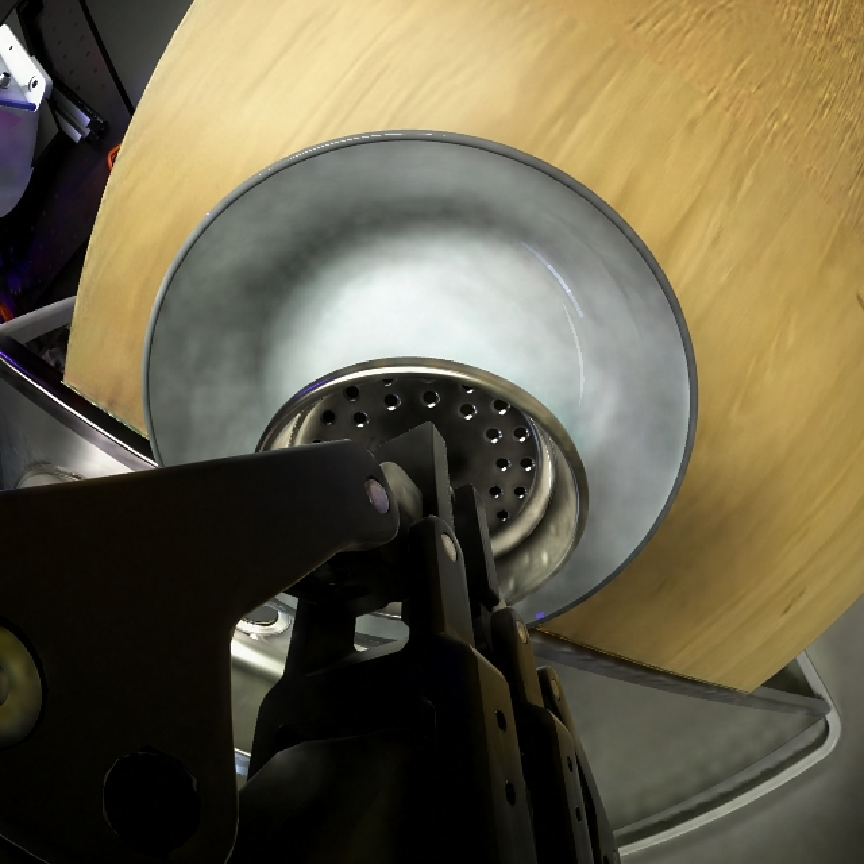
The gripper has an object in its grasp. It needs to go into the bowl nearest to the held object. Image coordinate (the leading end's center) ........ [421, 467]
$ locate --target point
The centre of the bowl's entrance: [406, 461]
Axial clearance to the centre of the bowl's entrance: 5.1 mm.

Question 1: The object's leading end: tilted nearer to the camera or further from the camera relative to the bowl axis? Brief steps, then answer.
Leading end at [421, 467]
10 mm back along its center line: [419, 490]
If it were straight, that would be at [419, 488]
The difference has a component of 2.7 px further from the camera
At about 3.21 px/mm, that's 2.7 / 3.21 = 0.8 mm
Its back end leans asin(0.8 / 10) = 5° that way, so its leading end points nearer to the camera
So: nearer
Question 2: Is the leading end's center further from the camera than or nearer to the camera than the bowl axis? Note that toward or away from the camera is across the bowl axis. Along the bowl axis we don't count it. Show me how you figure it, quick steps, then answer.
Leading end at [421, 467], bowl at [406, 461]
Gap along the axis ≈ 5.1 mm
Pushed straight in, it lands at [422, 458]
Its miss has a component of 5.0 px nearer to the camera
Scale that way ≈ 3.01 px/mm
Offset = 5.0 / 3.01 = 1.7 mm
So: nearer
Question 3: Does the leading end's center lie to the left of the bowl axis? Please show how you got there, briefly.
Leading end at [421, 467], bowl at [406, 461]
Gap along the axis ≈ 5.1 mm
Pushed straight in, it lands at [422, 458]
Its miss has a component of 15.3 px to the right
Scale that way ≈ 3.5 px/mm
Offset = 15.3 / 3.5 = 4.4 mm
So: no
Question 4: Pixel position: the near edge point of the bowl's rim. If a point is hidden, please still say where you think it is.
[453, 141]
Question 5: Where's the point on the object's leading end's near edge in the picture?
[439, 358]
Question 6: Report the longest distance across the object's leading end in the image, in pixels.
234 px
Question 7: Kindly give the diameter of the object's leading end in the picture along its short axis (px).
190 px
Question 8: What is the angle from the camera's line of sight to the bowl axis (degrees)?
31°
